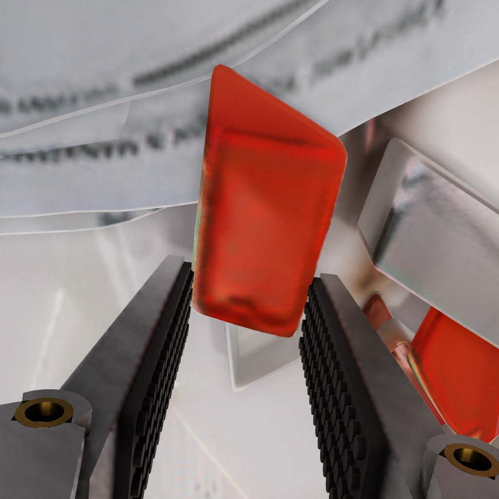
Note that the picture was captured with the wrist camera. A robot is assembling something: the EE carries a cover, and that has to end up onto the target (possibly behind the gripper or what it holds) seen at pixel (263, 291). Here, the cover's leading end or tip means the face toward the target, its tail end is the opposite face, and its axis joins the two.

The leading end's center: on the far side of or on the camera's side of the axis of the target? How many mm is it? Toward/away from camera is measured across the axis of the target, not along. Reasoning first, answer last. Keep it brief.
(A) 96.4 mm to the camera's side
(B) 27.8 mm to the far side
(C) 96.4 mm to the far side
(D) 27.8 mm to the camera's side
Leading end at [263, 214], target at [263, 291]
Gap along the axis ≈ 12.1 mm
Pushed straight on, it lands at [263, 196]
Its miss has a component of 94.0 px towards the camera
Scale that way ≈ 3.38 px/mm
Offset = 94.0 / 3.38 = 27.8 mm
Answer: D
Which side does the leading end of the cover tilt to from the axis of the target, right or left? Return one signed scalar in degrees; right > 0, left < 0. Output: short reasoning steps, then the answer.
Leading end at [263, 214]
10 mm back along its center line: [262, 236]
If it were straight, that would be at [262, 232]
The difference has a component of 0.2 px right
At about 4.5 px/mm, that's 0.2 / 4.5 = 0.0 mm
Its tail end leans asin(0.0 / 10) = 0° that way
Answer: 0
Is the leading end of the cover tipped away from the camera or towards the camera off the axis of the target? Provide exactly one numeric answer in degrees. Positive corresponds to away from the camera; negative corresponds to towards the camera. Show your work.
Leading end at [263, 214]
10 mm back along its center line: [262, 236]
If it were straight, that would be at [262, 232]
The difference has a component of 4.9 px away from the camera
At about 4.1 px/mm, that's 4.9 / 4.1 = 1.2 mm
Its tail end leans asin(1.2 / 10) = 7° that way, so its leading end points towards the camera
Answer: -7
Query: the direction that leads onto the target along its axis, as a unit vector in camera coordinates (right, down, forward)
[0.03, -0.44, 0.90]
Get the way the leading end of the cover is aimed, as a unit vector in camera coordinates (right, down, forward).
[0.03, -0.54, 0.84]
